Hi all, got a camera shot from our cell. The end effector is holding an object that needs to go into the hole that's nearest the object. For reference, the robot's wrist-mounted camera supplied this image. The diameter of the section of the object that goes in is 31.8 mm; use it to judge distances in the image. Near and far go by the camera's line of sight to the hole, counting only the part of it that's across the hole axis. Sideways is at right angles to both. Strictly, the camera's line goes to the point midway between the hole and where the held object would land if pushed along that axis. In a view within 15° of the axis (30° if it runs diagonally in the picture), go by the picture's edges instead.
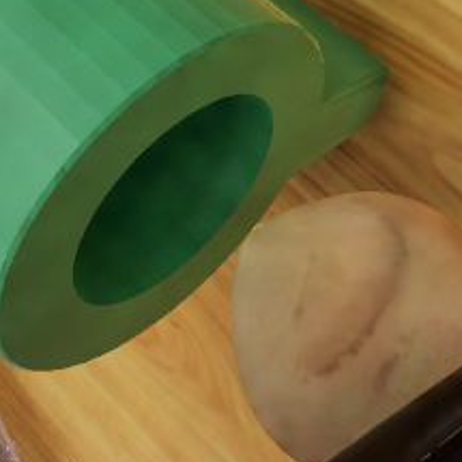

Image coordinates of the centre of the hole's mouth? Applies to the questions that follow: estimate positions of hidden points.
[180, 199]

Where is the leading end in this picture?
[248, 239]

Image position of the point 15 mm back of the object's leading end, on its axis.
[346, 313]

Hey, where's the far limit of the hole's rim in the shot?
[216, 233]

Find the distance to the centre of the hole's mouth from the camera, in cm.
14.1 cm

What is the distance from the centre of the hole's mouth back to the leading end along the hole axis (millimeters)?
10.6

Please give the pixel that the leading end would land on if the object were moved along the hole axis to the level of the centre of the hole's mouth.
[191, 185]

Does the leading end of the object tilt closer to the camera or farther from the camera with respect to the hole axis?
Closer

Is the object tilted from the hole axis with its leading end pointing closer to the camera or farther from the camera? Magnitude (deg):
7 degrees closer

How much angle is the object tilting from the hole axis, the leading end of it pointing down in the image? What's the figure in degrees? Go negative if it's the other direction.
6
